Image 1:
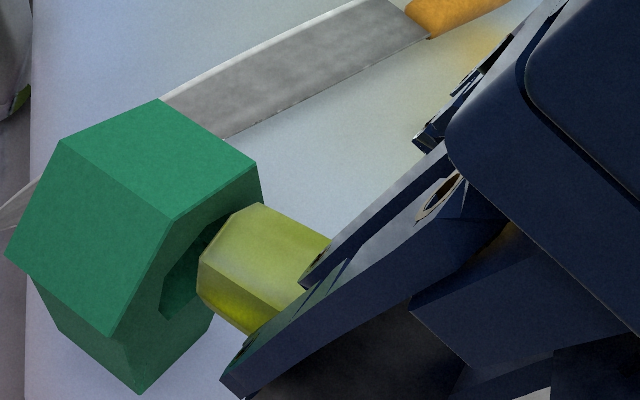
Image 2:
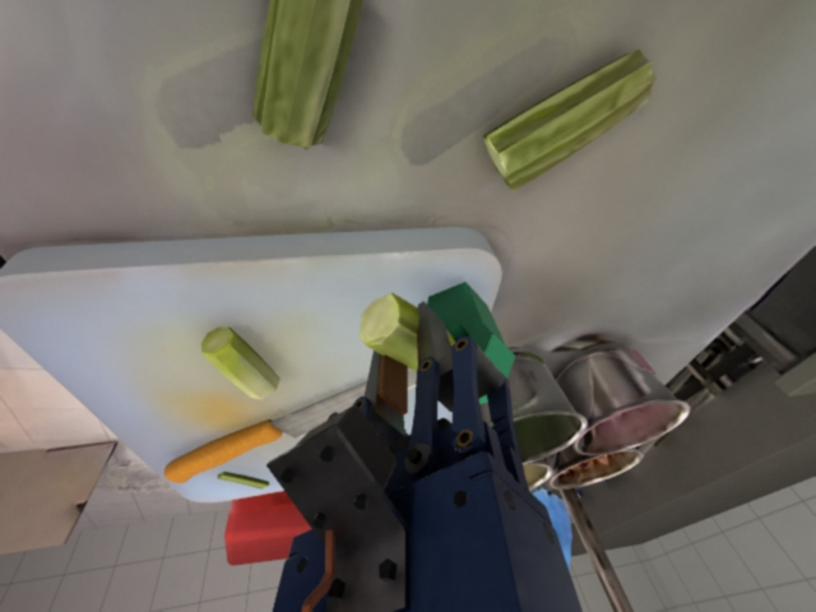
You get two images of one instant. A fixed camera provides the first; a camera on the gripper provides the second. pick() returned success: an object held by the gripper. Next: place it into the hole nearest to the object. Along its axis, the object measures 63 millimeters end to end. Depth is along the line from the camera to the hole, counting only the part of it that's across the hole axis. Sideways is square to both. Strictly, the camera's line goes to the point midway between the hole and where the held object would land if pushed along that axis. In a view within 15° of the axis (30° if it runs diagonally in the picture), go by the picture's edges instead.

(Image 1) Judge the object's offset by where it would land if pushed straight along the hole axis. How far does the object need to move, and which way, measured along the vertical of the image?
8 mm toward the bottom
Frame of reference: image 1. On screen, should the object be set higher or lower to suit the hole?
lower
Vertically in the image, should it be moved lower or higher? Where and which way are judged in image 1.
Lower
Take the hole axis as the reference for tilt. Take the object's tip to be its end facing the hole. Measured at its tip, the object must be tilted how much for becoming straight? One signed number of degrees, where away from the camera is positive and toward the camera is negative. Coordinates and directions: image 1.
-6°
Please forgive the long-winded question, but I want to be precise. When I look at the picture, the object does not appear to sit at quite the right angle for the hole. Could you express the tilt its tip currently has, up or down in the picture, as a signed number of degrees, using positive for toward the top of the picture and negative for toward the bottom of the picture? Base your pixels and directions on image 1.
-2°
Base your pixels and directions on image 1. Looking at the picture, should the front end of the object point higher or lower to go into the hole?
higher
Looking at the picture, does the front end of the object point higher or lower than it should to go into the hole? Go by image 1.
lower
